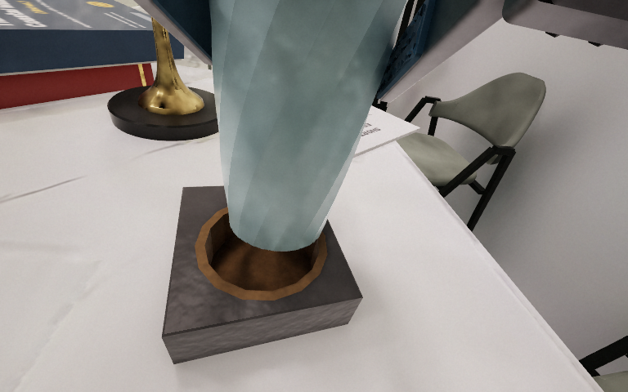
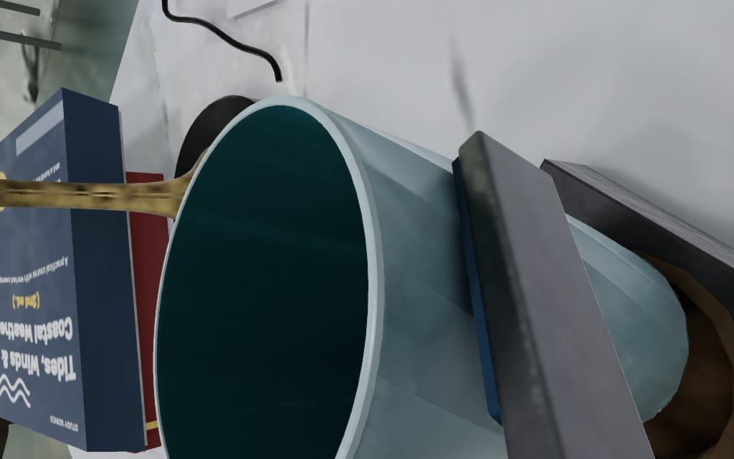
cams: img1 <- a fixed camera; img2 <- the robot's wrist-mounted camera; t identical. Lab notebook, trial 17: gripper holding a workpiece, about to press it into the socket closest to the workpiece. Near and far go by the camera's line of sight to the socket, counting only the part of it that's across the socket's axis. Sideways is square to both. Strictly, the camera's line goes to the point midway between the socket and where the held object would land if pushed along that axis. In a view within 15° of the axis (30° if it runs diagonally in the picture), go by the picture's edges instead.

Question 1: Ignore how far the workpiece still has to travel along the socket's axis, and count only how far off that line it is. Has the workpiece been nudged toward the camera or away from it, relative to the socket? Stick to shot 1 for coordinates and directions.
Away from it
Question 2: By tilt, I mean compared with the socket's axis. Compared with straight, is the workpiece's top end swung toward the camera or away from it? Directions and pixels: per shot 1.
The top end is swung away from the camera.
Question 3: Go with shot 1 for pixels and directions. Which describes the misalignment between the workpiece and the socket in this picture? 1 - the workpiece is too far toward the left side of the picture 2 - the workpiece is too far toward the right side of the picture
2
